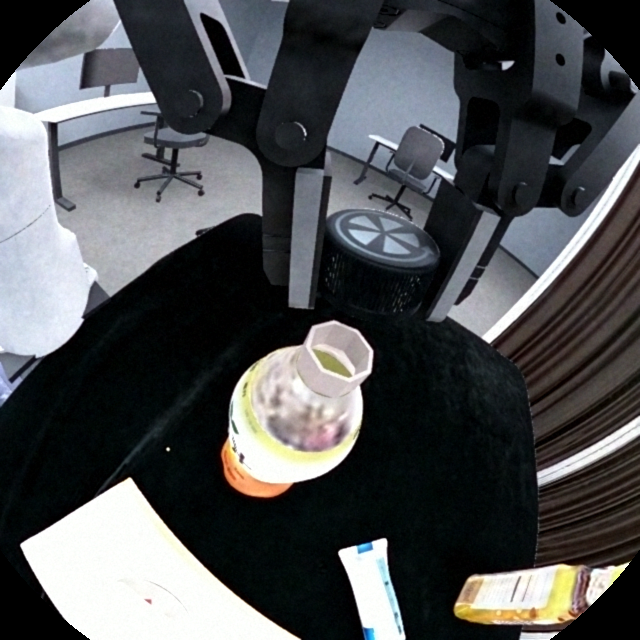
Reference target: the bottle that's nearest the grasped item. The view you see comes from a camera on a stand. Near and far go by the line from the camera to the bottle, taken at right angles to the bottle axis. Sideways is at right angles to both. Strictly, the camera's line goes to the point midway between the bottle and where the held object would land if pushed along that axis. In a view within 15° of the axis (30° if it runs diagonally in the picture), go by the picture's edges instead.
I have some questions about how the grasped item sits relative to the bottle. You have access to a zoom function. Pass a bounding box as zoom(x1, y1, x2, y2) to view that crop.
zoom(220, 180, 470, 430)
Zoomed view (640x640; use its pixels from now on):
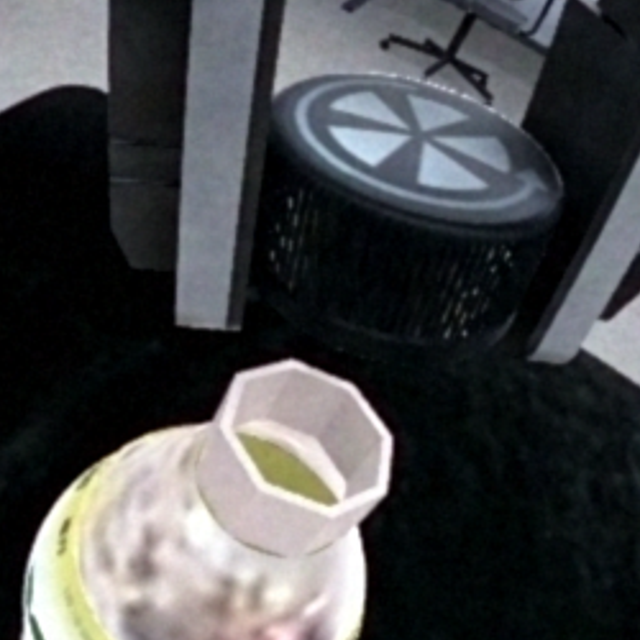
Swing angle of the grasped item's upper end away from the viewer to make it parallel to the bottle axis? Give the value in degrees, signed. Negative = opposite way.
6
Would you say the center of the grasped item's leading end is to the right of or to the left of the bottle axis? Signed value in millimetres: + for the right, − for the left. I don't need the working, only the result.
-4.2
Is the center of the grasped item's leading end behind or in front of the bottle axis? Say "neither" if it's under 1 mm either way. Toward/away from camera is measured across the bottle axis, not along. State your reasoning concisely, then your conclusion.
Lower end at (381, 260), bottle at (310, 432)
Gap along the axis ≈ 27.5 mm
Pushed straight on, it lands at (290, 407)
Its miss has a component of 10.0 px away from the viewer
Scale that way ≈ 5.3 px/mm
Offset = 10.0 / 5.3 = 1.9 mm
Final answer: behind
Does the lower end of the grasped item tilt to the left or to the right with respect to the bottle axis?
right
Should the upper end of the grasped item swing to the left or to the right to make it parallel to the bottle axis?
right
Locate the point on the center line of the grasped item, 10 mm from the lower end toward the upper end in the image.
(404, 186)
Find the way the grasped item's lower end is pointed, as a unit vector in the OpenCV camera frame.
[-0.13, 0.67, 0.73]
